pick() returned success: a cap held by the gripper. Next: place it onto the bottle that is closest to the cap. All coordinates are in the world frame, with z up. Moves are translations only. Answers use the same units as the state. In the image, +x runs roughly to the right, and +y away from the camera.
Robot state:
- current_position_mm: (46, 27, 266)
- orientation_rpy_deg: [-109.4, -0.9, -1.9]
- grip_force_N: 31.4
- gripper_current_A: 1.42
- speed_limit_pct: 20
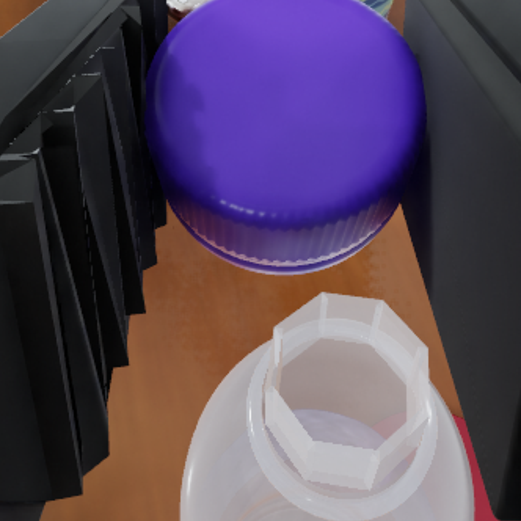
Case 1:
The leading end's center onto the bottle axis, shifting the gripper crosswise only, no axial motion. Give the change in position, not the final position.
(10, -12, 0)

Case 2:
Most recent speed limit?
20%

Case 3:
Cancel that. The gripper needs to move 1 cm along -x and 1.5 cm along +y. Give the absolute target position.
(36, 42, 266)
